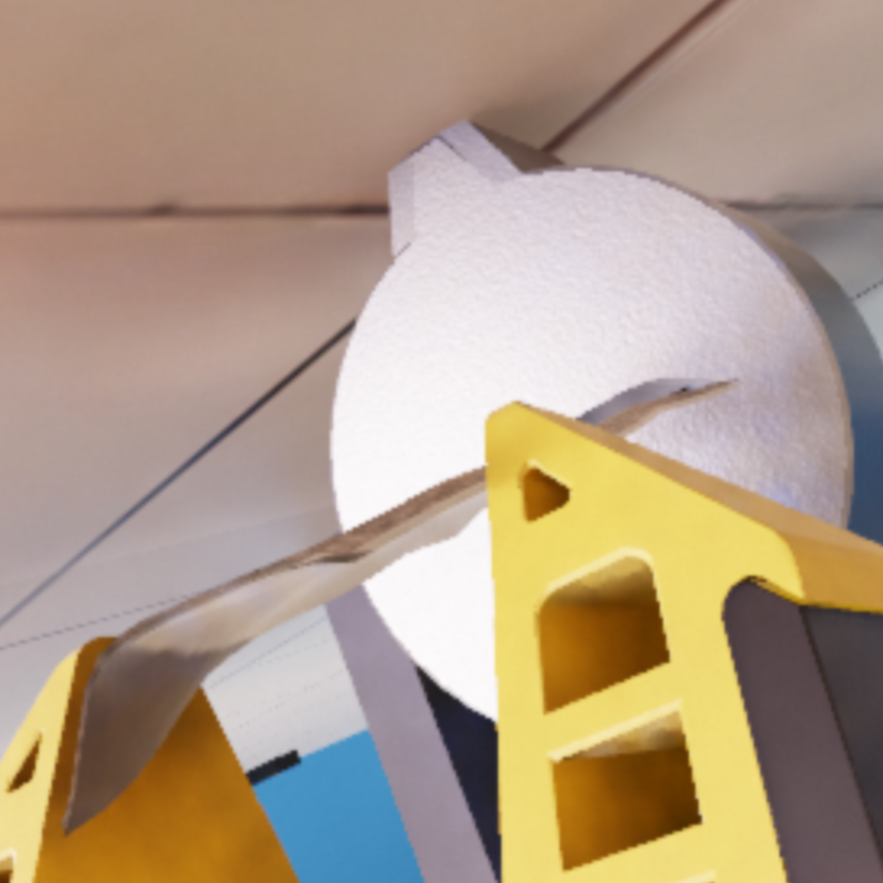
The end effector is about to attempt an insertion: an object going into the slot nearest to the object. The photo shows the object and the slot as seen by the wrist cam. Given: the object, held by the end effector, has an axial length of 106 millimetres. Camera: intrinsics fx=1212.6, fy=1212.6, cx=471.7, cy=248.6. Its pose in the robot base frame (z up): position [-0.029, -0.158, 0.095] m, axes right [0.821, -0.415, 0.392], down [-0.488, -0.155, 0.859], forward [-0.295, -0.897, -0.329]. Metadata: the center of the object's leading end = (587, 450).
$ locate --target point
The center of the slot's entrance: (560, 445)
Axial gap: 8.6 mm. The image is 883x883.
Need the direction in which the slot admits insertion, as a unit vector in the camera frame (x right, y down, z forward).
[0.49, 0.11, 0.87]
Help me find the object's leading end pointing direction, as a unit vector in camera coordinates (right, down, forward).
[0.43, -0.02, 0.90]
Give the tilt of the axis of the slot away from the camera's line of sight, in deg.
25
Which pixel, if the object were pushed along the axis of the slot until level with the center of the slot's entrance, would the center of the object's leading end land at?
(608, 448)
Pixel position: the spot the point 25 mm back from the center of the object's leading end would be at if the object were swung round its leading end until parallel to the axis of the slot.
(516, 456)
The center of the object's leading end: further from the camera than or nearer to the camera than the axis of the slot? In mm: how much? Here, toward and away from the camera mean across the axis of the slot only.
8.8 mm nearer
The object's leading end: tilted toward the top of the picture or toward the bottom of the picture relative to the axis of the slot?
up
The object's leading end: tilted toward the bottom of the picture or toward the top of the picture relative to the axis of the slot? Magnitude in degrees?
8° up
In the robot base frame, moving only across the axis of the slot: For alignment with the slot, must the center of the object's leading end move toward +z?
no
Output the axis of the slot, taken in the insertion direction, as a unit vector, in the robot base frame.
[0.09, -1.00, 0.00]
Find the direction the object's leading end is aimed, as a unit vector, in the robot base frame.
[0.10, -0.98, -0.15]
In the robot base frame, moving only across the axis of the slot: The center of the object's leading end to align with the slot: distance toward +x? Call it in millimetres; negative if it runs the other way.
-7.7
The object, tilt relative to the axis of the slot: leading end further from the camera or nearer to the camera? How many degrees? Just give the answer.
3° further
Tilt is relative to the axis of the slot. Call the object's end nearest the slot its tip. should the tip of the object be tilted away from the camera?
no
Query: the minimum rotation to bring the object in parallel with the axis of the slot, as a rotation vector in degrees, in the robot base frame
[-8, -1, 0]
